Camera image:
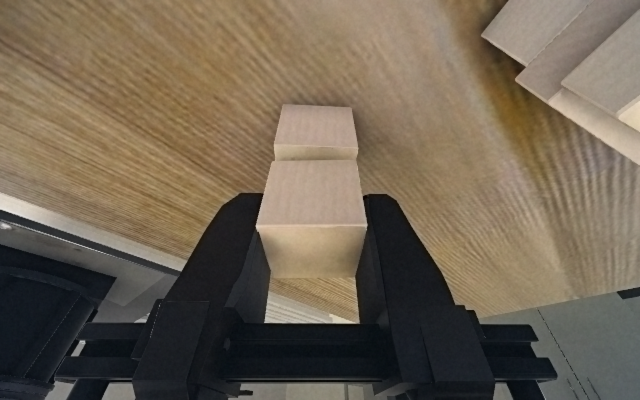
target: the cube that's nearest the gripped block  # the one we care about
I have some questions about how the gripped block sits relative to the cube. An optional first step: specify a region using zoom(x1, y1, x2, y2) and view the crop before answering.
zoom(220, 90, 440, 310)
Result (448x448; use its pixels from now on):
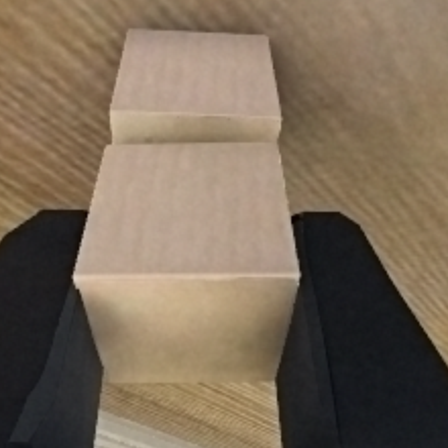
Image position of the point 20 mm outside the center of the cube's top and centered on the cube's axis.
(190, 262)
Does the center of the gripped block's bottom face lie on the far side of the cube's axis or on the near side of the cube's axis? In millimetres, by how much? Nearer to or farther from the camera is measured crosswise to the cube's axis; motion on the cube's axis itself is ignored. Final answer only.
1.8 mm to the far side
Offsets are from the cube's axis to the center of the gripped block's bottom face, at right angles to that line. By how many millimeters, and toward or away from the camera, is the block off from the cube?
1.8 mm away from the camera.
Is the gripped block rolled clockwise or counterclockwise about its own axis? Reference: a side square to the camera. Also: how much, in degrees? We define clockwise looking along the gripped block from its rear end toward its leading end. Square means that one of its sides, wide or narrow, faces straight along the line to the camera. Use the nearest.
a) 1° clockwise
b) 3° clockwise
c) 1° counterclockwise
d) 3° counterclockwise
d
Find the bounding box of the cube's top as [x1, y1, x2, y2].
[107, 110, 284, 234]
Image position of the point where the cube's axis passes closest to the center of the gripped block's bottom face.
(193, 195)
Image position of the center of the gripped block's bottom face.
(194, 202)
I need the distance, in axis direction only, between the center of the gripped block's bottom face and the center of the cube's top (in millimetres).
4.3
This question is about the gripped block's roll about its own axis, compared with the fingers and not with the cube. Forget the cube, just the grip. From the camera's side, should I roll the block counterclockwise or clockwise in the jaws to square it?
clockwise
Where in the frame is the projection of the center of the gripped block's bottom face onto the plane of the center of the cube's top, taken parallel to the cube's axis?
(194, 186)
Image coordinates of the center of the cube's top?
(193, 179)
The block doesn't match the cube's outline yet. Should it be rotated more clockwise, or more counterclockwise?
It should be rotated more clockwise.
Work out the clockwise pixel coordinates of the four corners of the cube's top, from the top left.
(107, 110), (284, 118), (261, 234), (121, 228)
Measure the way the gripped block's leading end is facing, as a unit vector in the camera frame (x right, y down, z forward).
[0.00, -0.73, 0.69]
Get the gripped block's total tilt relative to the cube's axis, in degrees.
1
